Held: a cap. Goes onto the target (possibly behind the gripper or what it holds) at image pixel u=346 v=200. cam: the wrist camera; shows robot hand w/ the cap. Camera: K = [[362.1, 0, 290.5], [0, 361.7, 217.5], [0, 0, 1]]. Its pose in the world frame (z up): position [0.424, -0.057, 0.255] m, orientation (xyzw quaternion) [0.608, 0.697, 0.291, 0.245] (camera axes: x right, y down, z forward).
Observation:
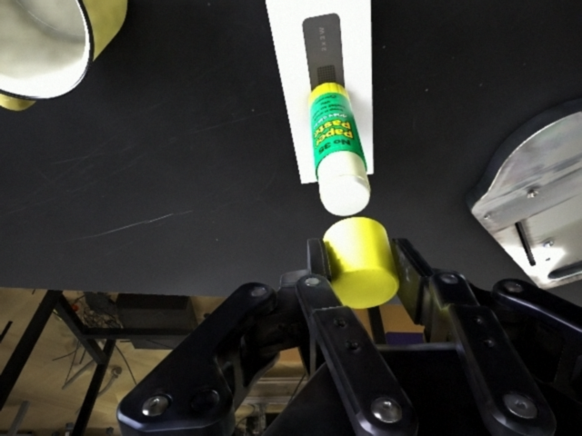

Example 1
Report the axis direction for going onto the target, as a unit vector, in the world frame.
[0.00, 0.00, -1.00]
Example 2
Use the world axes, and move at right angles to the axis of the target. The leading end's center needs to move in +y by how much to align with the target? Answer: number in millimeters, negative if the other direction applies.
-1.1
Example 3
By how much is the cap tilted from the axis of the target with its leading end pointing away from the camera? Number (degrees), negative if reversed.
1.5
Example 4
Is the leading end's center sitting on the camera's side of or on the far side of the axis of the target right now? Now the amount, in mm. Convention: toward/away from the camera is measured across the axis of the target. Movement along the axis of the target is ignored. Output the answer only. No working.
far side, 1.6 mm
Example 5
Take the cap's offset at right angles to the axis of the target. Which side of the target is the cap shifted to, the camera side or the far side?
The far side, 1.6 mm.
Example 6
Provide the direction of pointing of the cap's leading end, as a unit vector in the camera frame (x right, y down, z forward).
[0.00, -0.69, 0.73]
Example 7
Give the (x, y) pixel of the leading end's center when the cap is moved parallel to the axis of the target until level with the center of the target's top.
(347, 202)
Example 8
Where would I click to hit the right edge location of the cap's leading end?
(386, 234)
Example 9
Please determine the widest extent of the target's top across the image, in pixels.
48 px
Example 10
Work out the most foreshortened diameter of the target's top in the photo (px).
34 px
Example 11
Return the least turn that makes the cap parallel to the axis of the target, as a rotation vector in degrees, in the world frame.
[-1, 1, 0]
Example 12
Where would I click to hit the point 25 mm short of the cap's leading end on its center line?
(362, 282)
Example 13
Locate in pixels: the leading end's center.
(354, 239)
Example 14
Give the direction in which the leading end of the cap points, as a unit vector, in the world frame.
[0.02, 0.01, -1.00]
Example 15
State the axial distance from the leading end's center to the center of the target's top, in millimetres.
27.0 mm
